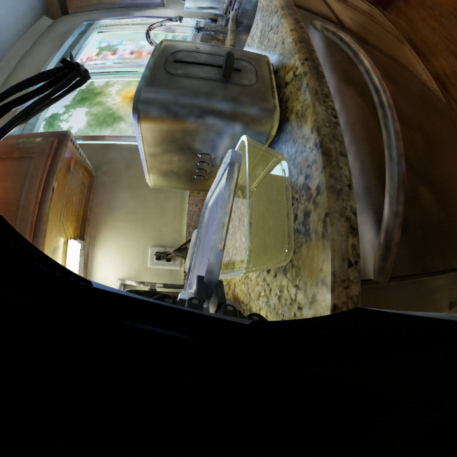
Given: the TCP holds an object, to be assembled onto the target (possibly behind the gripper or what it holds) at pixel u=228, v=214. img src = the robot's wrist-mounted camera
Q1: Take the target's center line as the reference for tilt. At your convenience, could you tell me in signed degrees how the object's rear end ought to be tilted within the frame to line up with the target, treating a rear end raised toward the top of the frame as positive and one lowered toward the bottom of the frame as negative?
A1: -11°

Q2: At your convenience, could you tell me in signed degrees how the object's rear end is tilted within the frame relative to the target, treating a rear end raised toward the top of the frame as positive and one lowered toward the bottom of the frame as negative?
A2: +11°

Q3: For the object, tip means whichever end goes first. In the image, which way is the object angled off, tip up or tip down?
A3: Tip down

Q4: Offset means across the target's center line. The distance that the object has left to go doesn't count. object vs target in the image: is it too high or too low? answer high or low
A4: low

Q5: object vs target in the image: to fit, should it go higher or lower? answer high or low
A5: high
